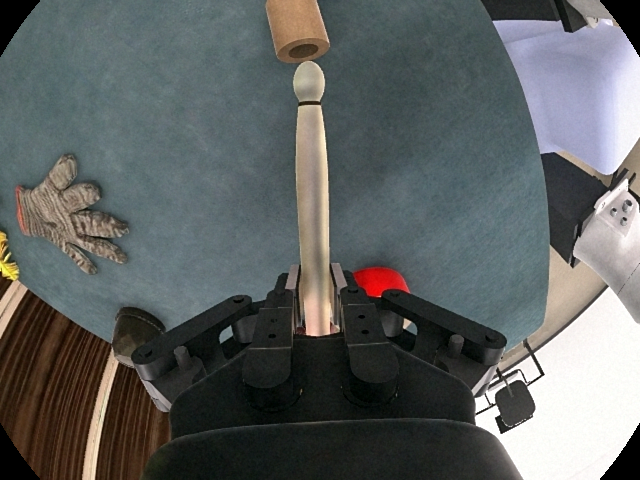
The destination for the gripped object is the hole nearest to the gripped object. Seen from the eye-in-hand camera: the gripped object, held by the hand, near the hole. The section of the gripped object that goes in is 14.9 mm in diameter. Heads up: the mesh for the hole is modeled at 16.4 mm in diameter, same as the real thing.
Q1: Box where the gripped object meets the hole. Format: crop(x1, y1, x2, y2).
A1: crop(210, 0, 400, 190)
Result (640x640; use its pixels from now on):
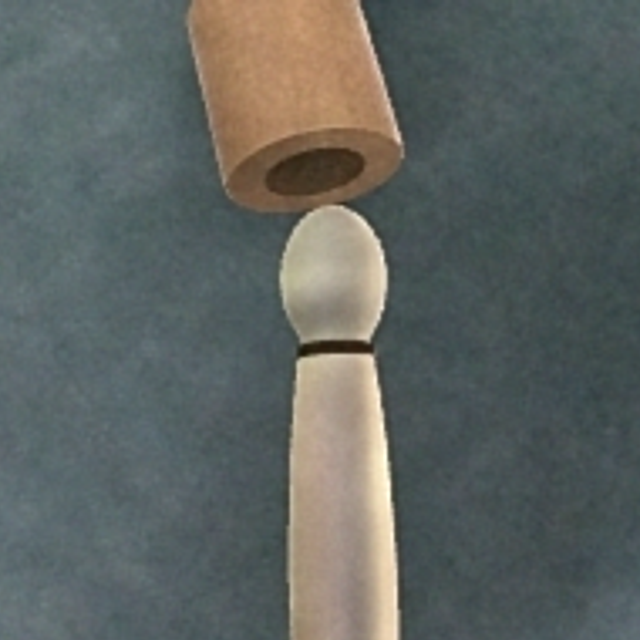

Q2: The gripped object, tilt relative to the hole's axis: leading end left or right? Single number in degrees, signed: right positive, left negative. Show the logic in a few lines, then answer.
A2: Leading end at x=331, y=207
50 mm back along its center line: x=341, y=535
If it were straight, that would be at x=408, y=528
The difference has a component of 68.1 px left
At about 7.01 px/mm, that's 68.1 / 7.01 = 9.7 mm
Its tail end leans asin(9.7 / 50) = 11° that way, so its leading end points right
Final answer: 11

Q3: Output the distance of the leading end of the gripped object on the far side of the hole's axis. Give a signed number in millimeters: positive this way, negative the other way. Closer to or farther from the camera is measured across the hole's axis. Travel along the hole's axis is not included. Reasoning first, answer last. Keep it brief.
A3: Leading end at x=331, y=207, hole at x=314, y=172
Gap along the axis ≈ 12.2 mm
Pushed straight in, it lands at x=314, y=140
Its miss has a component of 31.4 px to the near side
Scale that way ≈ 2.89 px/mm
Offset = 31.4 / 2.89 = 10.9 mm
Final answer: -10.9

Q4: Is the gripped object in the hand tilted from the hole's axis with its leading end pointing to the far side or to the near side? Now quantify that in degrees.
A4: near side, 9°
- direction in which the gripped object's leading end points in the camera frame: [-0.03, -0.91, -0.41]
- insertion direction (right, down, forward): [-0.22, -0.94, -0.25]
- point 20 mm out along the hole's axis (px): x=341, y=278
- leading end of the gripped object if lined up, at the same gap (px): x=330, y=235
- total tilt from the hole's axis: 14°
